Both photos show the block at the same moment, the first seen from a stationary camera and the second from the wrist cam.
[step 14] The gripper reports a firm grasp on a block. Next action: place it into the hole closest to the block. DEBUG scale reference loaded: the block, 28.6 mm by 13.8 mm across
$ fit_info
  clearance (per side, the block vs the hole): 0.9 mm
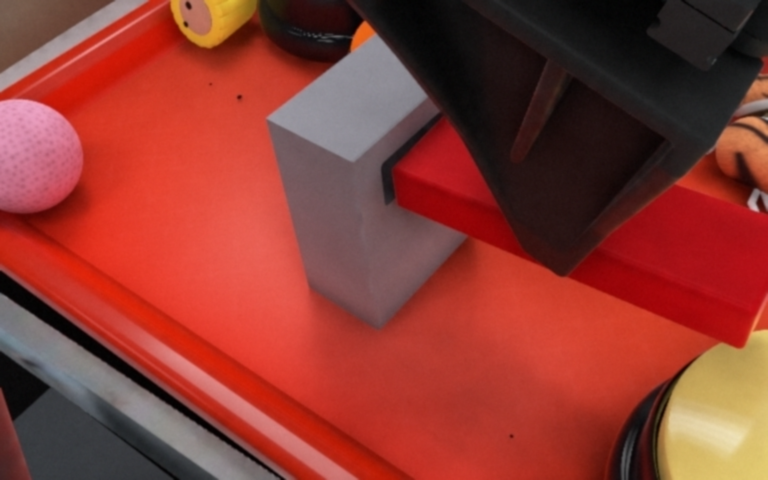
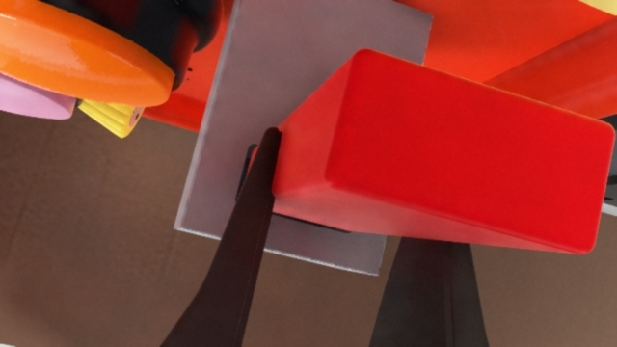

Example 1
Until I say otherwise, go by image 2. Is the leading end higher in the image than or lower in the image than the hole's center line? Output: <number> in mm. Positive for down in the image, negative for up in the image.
0

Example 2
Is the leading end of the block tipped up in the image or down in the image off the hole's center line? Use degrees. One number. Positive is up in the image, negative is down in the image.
1

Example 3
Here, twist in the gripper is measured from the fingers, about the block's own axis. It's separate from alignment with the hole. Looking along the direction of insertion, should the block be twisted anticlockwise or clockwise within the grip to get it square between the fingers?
anticlockwise

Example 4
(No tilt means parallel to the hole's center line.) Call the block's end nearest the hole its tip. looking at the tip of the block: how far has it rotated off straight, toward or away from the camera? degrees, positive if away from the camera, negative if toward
+4°

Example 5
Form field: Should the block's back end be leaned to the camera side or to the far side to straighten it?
The back end should be leaned 4° to the far side.

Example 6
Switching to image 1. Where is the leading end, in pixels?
(422,156)

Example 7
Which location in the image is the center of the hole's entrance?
(418,154)

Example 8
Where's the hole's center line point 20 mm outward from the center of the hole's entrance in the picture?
(479,183)

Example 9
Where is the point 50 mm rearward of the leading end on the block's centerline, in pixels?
(596,221)

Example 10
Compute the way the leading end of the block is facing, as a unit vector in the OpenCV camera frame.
[-0.80, -0.36, 0.47]

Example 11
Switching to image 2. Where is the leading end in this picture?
(303,190)

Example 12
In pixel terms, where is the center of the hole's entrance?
(301,189)

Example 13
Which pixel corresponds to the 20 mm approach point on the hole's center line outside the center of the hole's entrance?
(325,182)

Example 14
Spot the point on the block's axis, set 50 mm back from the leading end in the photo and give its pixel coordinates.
(362,177)

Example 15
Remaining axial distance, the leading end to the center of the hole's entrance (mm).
2 mm

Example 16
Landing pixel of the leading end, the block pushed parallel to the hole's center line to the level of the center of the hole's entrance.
(301,190)

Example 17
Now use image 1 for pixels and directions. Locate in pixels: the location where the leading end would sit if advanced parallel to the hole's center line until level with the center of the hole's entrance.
(417,153)
